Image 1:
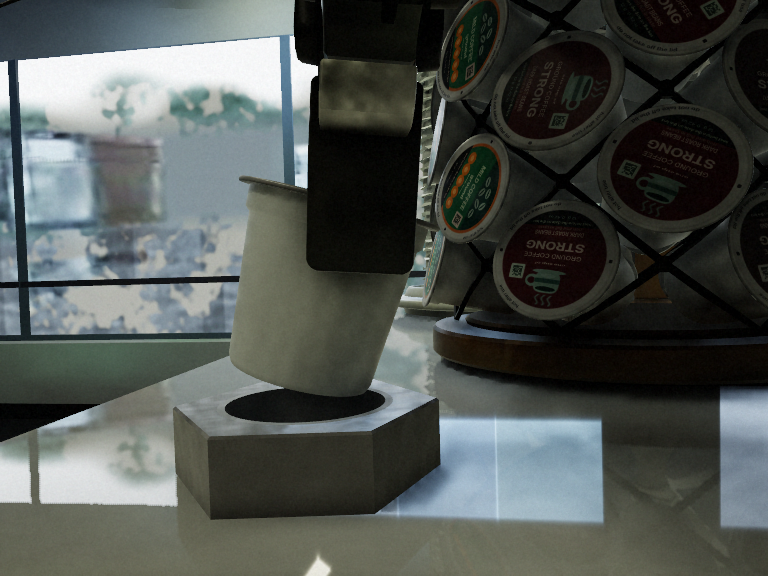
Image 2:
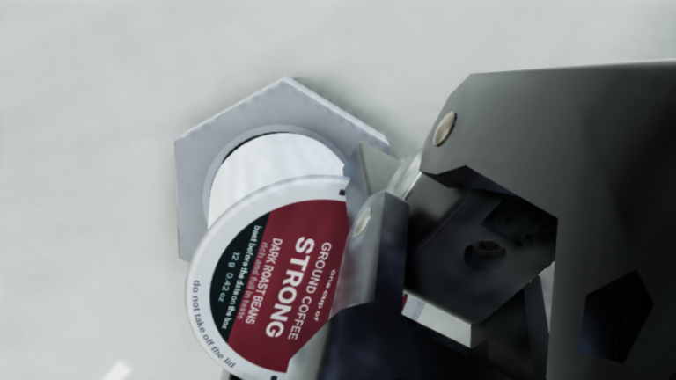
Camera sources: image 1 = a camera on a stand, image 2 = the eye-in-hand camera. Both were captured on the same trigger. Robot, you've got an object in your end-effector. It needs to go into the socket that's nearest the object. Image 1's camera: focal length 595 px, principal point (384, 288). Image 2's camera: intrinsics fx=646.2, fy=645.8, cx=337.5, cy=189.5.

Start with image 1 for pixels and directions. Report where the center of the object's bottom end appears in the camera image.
(299, 373)
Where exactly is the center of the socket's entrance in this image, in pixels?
(306, 401)
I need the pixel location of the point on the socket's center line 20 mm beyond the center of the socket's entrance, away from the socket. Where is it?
(303, 321)
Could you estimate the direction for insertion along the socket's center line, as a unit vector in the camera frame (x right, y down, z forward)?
[0.03, 1.00, 0.04]
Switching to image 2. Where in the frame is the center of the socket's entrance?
(282, 203)
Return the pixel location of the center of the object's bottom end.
(280, 196)
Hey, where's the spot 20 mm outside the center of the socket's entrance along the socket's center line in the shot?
(276, 225)
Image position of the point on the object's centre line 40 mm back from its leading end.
(309, 279)
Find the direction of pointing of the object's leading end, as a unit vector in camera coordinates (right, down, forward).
[-0.23, -0.42, 0.88]
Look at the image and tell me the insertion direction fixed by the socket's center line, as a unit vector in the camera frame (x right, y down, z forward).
[-0.02, -0.25, 0.97]
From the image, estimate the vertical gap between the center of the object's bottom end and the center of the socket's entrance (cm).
0.66 cm
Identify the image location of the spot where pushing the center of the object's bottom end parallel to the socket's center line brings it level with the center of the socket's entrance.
(282, 190)
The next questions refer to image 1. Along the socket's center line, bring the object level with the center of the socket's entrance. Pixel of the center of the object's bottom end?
(300, 399)
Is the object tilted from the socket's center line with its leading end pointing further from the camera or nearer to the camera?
further
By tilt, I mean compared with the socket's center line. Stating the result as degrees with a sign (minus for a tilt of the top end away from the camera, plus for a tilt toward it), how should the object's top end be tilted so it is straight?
-5°
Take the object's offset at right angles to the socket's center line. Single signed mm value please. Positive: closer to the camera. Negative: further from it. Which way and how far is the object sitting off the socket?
-3.4
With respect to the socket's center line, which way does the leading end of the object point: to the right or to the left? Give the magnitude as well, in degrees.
left, 15 degrees
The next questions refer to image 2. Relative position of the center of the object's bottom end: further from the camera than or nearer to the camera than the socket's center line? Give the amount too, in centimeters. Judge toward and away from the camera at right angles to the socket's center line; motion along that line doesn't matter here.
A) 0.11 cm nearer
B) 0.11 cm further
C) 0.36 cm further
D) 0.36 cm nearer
D
